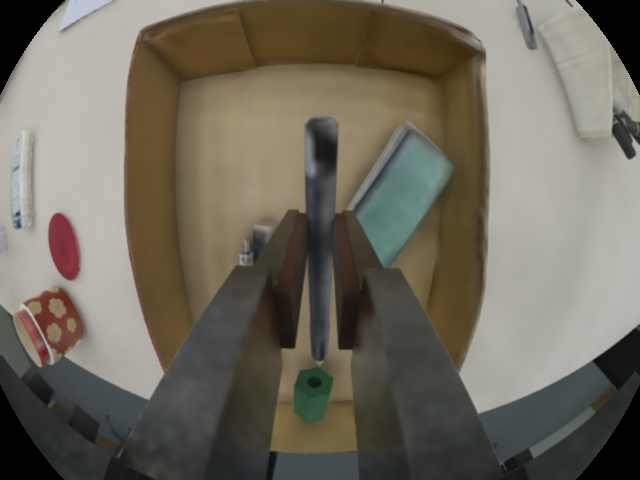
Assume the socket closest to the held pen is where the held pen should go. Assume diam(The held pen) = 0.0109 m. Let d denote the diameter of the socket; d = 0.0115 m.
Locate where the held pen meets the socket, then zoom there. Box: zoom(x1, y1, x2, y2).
zoom(280, 320, 380, 420)
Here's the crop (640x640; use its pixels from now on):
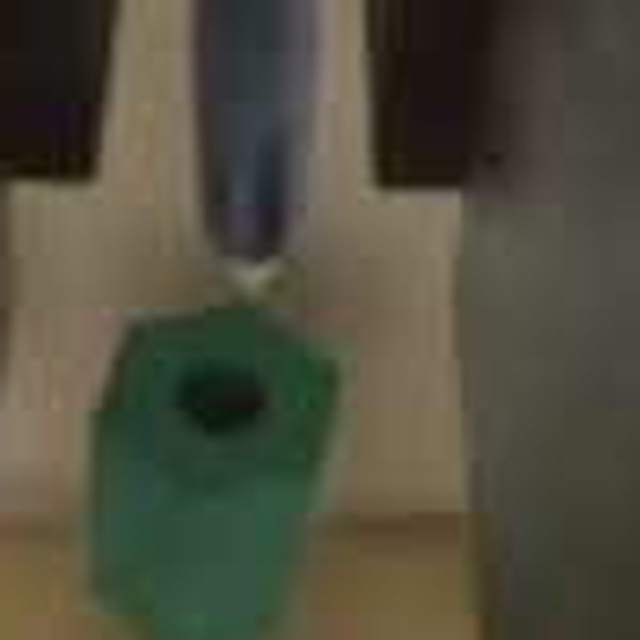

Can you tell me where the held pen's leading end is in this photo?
[252, 290]

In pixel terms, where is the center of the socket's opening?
[220, 397]

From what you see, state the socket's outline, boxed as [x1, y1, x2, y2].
[174, 361, 265, 434]

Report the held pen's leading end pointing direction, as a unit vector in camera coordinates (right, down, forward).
[0.00, 0.78, 0.62]

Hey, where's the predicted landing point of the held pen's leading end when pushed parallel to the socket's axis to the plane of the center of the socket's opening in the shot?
[232, 420]

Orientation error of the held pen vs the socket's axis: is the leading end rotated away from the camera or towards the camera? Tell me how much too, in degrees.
Away, 15°

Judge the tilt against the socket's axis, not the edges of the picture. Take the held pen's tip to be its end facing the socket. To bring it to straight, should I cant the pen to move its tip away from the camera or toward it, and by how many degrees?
Tip toward the camera, 15°

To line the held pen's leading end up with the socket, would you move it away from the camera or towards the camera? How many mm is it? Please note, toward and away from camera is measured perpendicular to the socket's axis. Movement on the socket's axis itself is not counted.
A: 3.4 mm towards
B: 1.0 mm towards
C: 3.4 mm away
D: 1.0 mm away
C
